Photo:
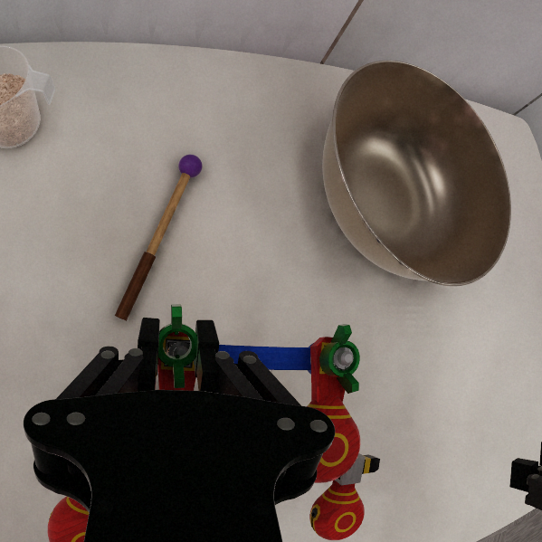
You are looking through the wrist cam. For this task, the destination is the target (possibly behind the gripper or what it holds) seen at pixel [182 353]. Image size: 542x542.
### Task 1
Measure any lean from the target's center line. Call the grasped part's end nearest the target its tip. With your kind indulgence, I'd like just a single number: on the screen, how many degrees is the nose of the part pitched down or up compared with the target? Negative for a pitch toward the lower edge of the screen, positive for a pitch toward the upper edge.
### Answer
+5°
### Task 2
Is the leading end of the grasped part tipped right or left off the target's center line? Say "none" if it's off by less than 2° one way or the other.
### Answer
Right
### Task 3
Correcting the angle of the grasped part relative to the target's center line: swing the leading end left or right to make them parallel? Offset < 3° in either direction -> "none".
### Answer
Left
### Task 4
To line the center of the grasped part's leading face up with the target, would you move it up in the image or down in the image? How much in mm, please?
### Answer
Down, 5 mm
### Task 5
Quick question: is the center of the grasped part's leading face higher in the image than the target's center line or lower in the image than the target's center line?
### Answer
Higher
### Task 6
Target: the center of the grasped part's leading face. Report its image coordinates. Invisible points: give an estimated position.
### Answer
[176, 343]
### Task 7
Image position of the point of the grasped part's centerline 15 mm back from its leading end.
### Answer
[177, 347]
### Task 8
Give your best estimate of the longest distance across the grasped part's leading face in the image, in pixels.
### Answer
42 px
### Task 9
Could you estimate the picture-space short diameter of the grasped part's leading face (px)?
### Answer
41 px
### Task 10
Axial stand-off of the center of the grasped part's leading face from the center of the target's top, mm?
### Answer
Hard to tell from nearly end-on: probably 0 to 9 mm. A side view would settle it.
